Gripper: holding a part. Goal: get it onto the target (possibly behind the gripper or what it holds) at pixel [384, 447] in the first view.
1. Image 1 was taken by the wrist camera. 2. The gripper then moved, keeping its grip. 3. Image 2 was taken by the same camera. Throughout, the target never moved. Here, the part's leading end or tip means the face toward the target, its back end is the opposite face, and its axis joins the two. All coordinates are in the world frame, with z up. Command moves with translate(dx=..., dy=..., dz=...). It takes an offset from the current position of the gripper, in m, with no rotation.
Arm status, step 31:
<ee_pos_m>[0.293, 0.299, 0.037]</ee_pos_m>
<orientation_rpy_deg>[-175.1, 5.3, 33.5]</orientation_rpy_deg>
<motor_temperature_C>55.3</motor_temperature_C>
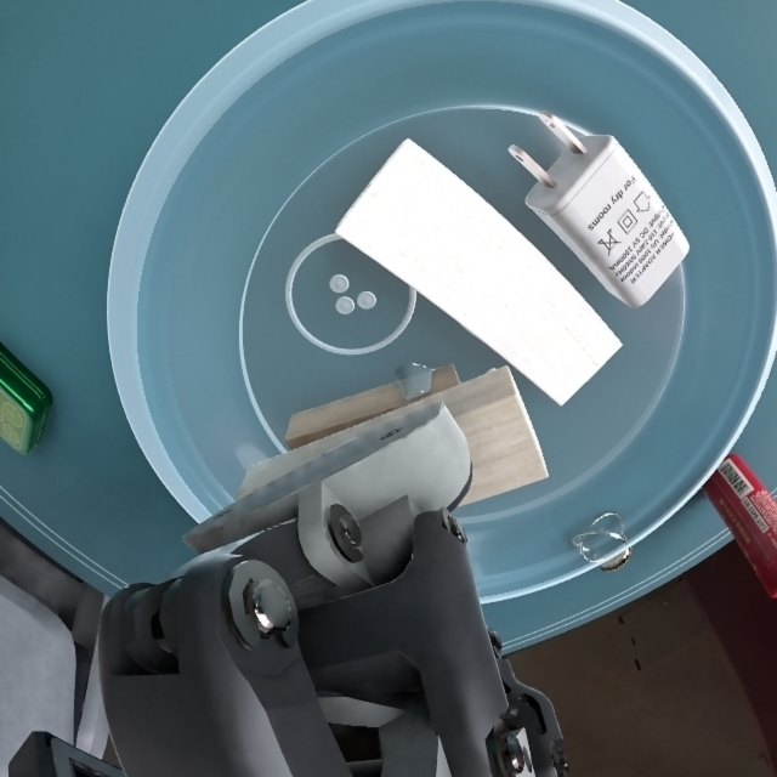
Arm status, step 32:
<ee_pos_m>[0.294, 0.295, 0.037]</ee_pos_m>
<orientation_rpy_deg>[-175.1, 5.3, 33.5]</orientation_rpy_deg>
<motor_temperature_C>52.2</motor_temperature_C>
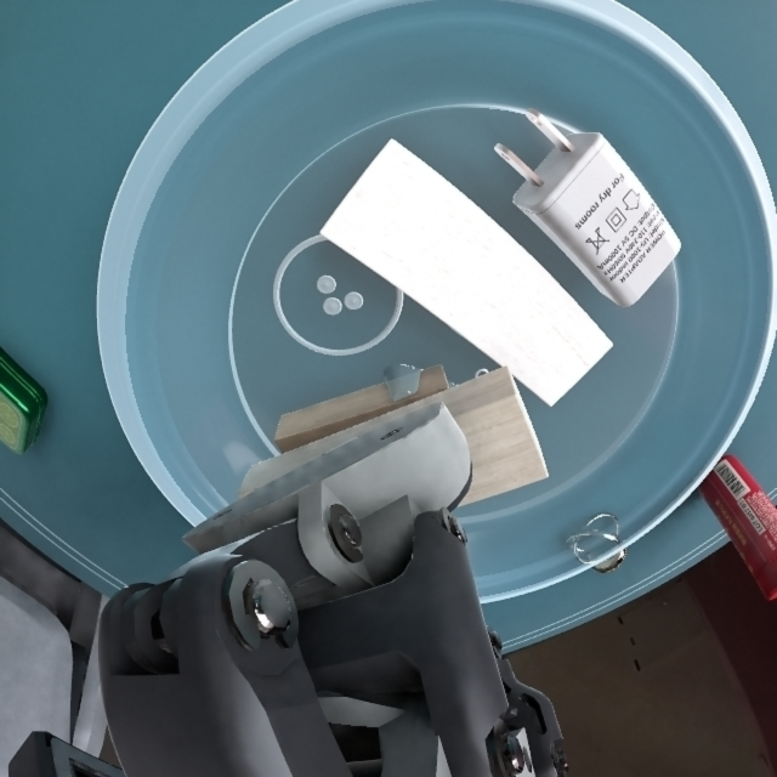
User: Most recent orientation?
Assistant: [-175.1, 5.3, 33.5]
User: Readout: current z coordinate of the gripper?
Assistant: 0.037 m
